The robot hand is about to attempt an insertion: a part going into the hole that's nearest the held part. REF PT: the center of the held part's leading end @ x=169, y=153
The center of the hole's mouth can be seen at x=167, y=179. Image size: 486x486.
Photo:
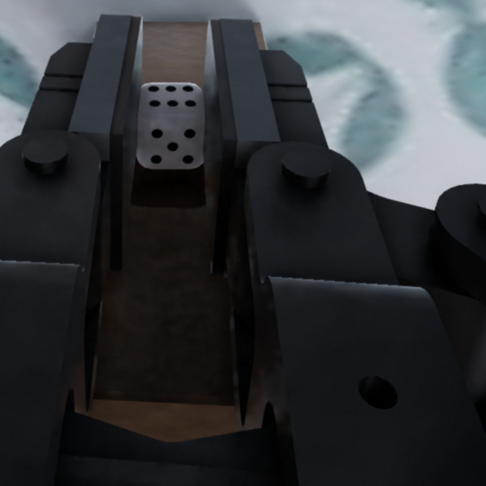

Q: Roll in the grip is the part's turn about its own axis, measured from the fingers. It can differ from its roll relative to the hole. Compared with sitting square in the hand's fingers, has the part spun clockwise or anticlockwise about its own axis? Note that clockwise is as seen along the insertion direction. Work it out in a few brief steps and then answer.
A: Across its leading end, its midline runs from x=136, y=153 to x=201, y=153
Square in the fingers, that would run from x=136, y=151 to x=201, y=155
So it's rolled about 5° anticlockwise
Answer: Anticlockwise

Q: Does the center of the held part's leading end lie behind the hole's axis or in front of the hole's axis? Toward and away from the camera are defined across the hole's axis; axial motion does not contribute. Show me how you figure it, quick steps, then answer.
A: Leading end at x=169, y=153, hole at x=167, y=179
Gap along the axis ≈ 1.9 mm
Pushed straight in, it lands at x=168, y=161
Its miss has a component of 17.7 px away from the viewer
Scale that way ≈ 3.62 px/mm
Offset = 17.7 / 3.62 = 4.9 mm
Answer: Behind

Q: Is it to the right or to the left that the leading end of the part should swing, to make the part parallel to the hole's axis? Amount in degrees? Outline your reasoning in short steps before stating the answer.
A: Leading end at x=169, y=153
10 mm back along its center line: x=171, y=106
If it were straight, that would be at x=169, y=106
The difference has a component of 1.2 px to the right
At about 5.89 px/mm, that's 1.2 / 5.89 = 0.2 mm
Its tail end leans asin(0.2 / 10) = 1° that way, so its leading end points to the left
Answer: 1° right

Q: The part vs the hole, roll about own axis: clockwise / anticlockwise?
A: Anticlockwise

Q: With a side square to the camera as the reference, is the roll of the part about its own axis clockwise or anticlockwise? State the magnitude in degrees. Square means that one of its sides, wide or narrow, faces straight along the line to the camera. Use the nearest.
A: 5° anticlockwise

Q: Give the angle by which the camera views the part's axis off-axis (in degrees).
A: 52

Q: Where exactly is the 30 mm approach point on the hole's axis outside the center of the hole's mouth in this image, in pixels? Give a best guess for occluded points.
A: x=170, y=25
